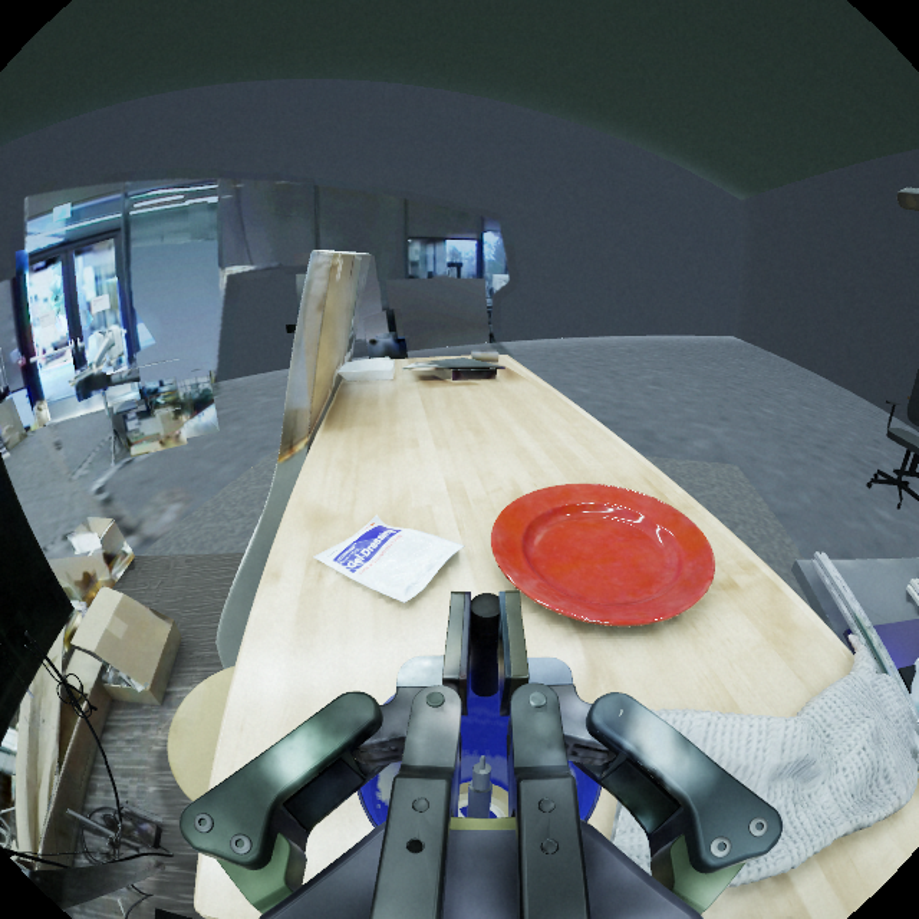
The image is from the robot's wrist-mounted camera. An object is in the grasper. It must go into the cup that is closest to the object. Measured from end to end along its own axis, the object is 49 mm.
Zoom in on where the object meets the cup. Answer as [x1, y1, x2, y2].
[270, 379, 810, 919]
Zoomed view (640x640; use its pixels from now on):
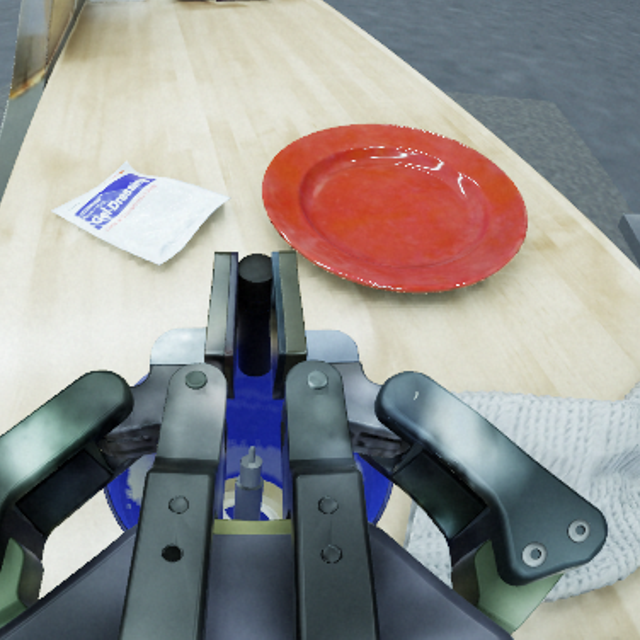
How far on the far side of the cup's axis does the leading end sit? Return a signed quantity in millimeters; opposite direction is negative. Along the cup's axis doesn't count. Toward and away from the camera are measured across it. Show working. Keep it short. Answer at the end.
Leading end at [255, 362], cup at [248, 451]
Gap along the axis ≈ 0.7 mm
Pushed straight in, it lands at [255, 363]
Its miss has a component of 88.9 px away from the camera
Scale that way ≈ 2.64 px/mm
Offset = 88.9 / 2.64 = 33.7 mm
So: 33.7
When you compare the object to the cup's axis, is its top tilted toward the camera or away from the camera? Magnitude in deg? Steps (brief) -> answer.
If it were straight, the object would be seen about 34° from end-on
It's seen about 32° from end-on
Its top leans 34 - 32 = 2° toward the camera, so its leading end points away from the camera
So: Toward, 2 deg
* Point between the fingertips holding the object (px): [255, 274]
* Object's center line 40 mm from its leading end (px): [257, 286]
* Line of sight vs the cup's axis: 23 deg
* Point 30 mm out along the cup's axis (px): [251, 406]
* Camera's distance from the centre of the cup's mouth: 15.6 cm
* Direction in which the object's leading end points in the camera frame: [0.03, 0.89, 0.45]
